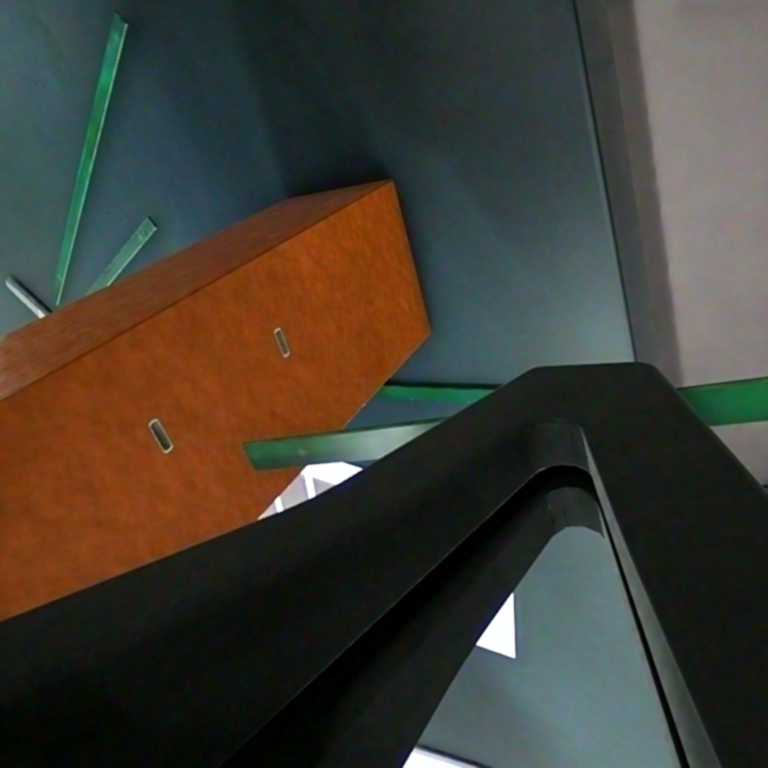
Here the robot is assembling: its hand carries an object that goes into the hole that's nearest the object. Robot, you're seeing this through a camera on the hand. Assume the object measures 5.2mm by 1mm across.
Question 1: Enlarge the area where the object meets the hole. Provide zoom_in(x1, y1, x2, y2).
zoom_in(50, 300, 460, 710)
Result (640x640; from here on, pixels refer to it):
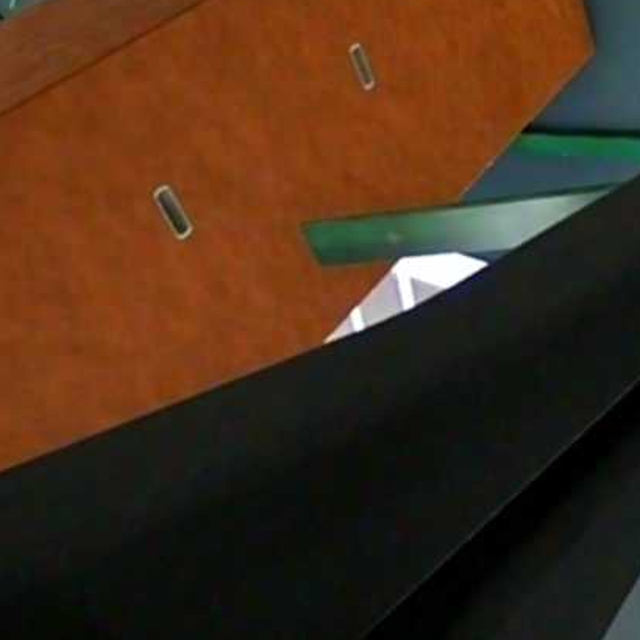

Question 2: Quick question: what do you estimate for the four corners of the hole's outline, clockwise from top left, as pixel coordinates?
(155, 195), (167, 186), (190, 228), (179, 237)

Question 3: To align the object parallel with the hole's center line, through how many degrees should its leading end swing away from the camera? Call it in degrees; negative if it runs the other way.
7

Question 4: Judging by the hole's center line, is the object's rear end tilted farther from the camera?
Yes

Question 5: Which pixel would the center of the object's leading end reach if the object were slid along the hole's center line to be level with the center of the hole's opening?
(171, 218)

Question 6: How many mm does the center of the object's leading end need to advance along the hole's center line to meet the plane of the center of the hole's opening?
22.6 mm

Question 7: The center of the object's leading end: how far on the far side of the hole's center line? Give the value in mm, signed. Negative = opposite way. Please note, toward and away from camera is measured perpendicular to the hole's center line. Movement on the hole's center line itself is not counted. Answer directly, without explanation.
0.0

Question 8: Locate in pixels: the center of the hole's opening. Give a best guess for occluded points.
(173, 212)

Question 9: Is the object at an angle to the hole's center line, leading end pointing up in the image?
No

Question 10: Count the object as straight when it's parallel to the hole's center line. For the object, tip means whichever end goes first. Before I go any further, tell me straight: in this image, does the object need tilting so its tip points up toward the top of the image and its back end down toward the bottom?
Yes

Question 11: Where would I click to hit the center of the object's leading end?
(312, 244)

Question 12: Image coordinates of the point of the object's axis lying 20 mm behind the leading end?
(498, 223)
